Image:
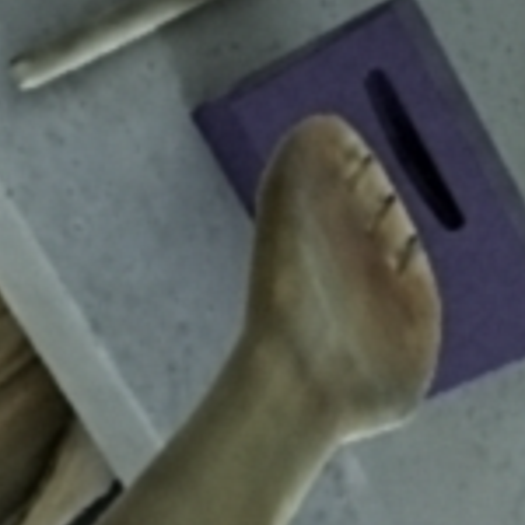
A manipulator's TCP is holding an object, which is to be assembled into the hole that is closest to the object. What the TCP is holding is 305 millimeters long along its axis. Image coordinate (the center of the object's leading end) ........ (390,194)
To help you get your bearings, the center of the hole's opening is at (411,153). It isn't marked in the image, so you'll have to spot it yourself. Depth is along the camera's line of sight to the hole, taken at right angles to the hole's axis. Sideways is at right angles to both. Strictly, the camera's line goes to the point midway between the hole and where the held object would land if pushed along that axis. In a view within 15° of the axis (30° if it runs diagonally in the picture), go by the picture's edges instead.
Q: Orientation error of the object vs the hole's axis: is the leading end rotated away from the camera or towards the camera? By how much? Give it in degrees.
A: 0°
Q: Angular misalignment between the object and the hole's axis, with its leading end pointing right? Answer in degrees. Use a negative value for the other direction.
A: 2
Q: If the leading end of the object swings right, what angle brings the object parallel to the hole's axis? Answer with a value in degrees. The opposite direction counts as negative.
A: -2
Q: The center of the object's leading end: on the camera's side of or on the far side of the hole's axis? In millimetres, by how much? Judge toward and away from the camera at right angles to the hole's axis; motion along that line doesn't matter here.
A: Camera's side, 2 mm
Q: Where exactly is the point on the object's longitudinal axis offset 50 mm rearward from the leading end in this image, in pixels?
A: (345,263)
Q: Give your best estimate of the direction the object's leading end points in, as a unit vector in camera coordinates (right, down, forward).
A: [0.29, -0.36, 0.89]
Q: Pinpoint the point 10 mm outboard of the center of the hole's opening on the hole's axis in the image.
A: (406,163)
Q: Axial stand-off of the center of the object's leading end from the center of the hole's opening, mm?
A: Can't tell exactly at this size: probably 33 to 66 mm. A closer look would help.
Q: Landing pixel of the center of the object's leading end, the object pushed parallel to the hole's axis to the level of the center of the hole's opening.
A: (414,147)
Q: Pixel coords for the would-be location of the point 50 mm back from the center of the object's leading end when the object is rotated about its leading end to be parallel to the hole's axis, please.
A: (352,268)
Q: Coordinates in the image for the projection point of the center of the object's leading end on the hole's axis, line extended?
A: (386,201)
